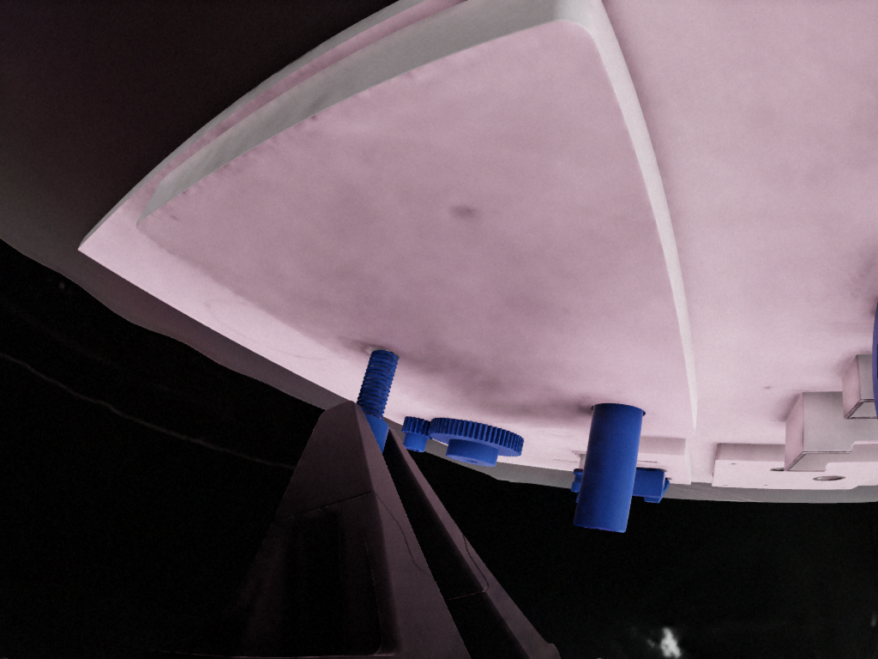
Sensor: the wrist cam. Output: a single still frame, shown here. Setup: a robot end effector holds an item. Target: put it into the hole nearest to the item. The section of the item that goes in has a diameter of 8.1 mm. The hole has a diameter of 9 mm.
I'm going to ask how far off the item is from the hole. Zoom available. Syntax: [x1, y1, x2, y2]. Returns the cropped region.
[330, 320, 450, 440]
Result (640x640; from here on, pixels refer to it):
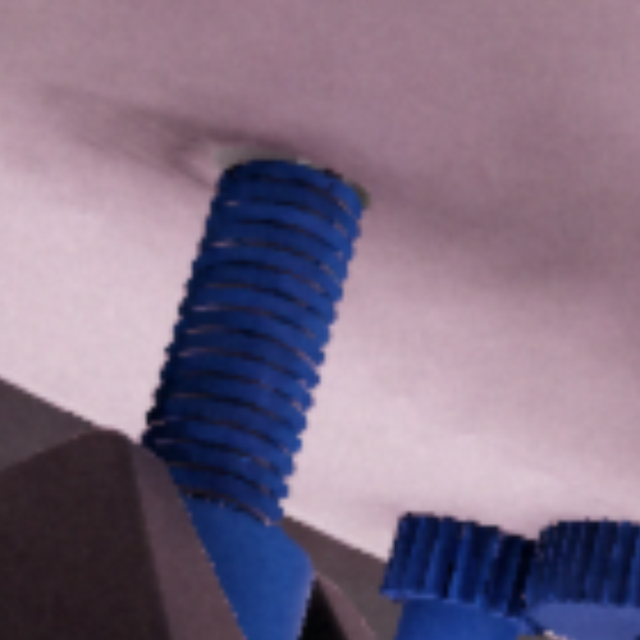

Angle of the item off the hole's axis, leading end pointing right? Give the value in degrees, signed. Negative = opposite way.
0

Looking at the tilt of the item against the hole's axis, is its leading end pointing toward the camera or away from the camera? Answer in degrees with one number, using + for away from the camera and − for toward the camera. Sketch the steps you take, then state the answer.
If it were straight, the item would be seen about 74° from end-on
It's seen about 63° from end-on
Its tail end leans 74 - 63 = 11° toward the camera, so its leading end points away from the camera
So: 11
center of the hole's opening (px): (290, 182)
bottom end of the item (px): (291, 196)
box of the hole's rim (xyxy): [212, 149, 368, 213]
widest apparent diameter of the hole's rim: 163 px
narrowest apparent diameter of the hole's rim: 45 px
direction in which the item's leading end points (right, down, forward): [0.19, -0.83, 0.53]
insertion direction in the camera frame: [0.24, -0.90, 0.36]
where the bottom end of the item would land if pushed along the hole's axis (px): (299, 170)
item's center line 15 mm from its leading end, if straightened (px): (215, 459)
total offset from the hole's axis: 2.6 mm
